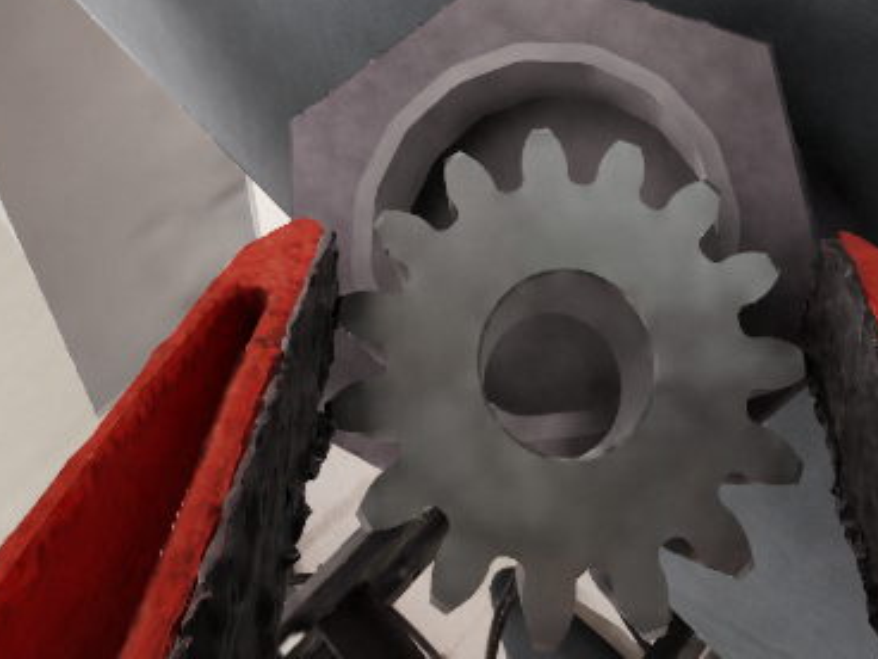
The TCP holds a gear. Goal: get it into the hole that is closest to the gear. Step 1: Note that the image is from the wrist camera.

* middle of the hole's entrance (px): (538, 224)
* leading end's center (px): (552, 385)
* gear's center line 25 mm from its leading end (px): (567, 361)
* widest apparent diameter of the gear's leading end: 419 px
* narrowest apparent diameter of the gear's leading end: 383 px
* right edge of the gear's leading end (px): (745, 386)
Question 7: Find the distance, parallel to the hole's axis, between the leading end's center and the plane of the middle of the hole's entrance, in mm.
Can't tell exactly from nearly end-on: about 4 to 18 mm. A side view would settle it.
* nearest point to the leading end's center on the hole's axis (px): (527, 210)
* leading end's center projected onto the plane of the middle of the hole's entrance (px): (562, 389)
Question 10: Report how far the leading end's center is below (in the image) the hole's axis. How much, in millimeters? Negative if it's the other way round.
19.1
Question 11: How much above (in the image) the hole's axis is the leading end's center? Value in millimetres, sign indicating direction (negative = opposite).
-19.1
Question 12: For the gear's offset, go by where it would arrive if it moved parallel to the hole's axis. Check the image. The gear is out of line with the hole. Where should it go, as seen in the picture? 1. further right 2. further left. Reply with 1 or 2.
2
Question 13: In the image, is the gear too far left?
No
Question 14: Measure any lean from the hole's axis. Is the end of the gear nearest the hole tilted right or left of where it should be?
left
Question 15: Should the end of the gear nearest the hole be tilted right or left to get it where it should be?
right
